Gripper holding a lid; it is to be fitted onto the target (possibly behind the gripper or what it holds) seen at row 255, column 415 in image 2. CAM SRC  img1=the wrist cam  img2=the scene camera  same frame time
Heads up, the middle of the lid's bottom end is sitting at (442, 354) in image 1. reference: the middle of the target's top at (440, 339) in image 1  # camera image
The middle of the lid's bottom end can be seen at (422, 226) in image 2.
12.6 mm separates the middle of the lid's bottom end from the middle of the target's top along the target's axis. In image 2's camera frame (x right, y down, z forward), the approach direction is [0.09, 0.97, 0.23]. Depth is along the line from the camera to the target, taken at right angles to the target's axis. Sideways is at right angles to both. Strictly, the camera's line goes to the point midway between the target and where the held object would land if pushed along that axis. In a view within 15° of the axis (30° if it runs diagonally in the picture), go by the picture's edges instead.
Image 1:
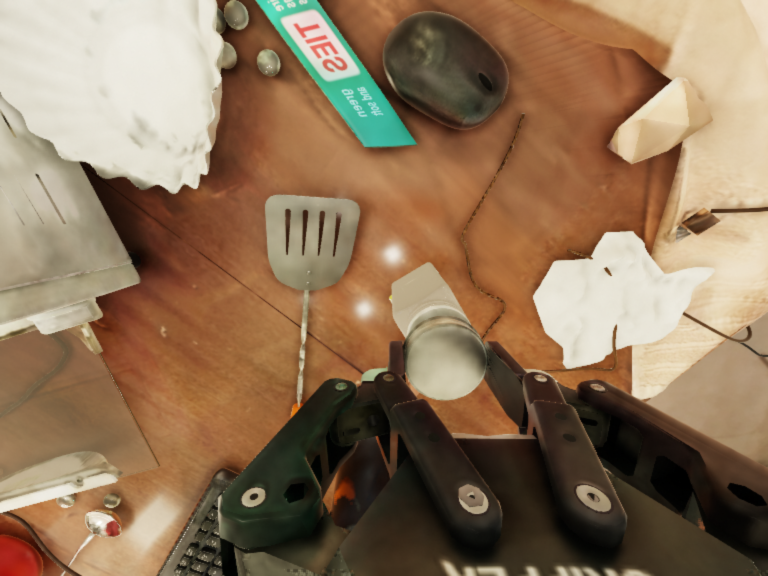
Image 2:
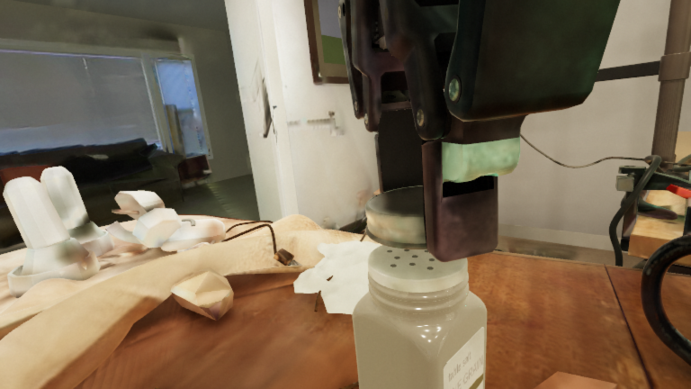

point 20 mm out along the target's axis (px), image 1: (447, 356)
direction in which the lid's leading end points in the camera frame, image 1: [0.01, -0.22, 0.98]
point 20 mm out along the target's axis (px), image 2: (413, 208)
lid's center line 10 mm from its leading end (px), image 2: (420, 201)
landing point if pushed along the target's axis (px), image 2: (423, 255)
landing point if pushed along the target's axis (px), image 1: (438, 343)

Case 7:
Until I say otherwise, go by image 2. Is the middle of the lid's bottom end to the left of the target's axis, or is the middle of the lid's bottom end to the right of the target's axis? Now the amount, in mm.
3.0 mm right

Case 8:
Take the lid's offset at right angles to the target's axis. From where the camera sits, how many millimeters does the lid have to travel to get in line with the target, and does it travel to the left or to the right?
3.0 mm, to the left

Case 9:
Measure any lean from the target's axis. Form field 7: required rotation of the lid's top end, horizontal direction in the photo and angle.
Right, 2°

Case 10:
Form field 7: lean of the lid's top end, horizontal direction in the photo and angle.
Left, 2°
